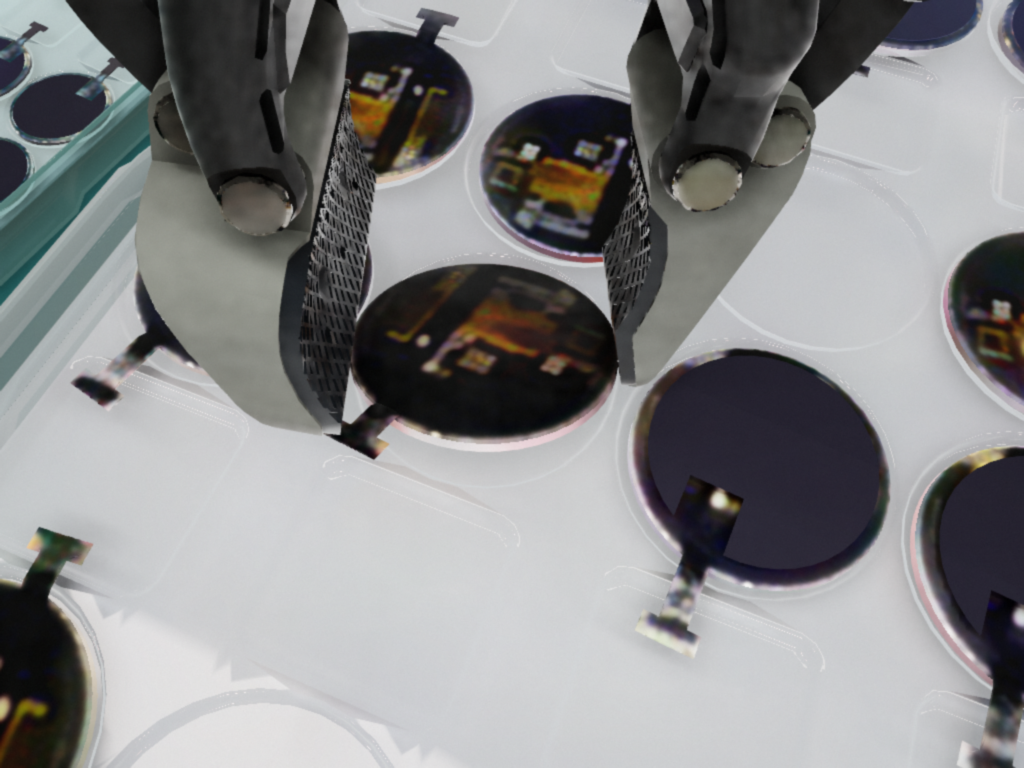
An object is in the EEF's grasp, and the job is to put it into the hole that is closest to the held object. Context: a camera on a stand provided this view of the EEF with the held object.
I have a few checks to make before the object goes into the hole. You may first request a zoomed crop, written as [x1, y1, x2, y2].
[210, 110, 780, 680]
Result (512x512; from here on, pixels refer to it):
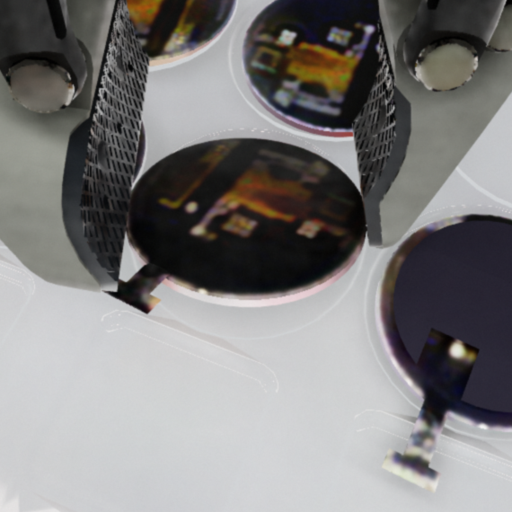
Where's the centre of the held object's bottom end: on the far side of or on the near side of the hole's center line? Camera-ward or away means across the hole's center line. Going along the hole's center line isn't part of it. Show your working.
Bottom at (246, 219), hole at (247, 229)
Gap along the axis ≈ 9.1 mm
Pushed straight in, it lands at (246, 242)
Its miss has a component of 13.0 px to the near side
Scale that way ≈ 4.27 px/mm
Offset = 13.0 / 4.27 = 3.0 mm
Answer: Near side
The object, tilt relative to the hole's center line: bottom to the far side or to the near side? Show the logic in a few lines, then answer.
Bottom at (246, 219)
10 mm back along its center line: (247, 178)
If it were straight, that would be at (246, 191)
The difference has a component of 14.3 px to the far side
At about 4.63 px/mm, that's 14.3 / 4.63 = 3.1 mm
Its top leans asin(3.1 / 10) = 18° that way, so its bottom points to the near side
Answer: Near side
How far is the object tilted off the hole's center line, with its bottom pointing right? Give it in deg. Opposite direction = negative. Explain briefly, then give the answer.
Bottom at (246, 219)
10 mm back along its center line: (247, 178)
If it were straight, that would be at (246, 191)
The difference has a component of 0.9 px right
At about 5.52 px/mm, that's 0.9 / 5.52 = 0.2 mm
Its top leans asin(0.2 / 10) = 1° that way, so its bottom points left
Answer: -1
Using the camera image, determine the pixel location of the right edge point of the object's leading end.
(365, 221)
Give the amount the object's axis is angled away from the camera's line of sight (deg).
48°
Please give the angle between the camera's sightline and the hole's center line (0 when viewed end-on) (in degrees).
30°
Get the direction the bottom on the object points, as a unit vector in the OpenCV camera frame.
[-0.04, 0.72, 0.69]
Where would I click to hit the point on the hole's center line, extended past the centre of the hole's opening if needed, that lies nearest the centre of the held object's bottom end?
(247, 206)
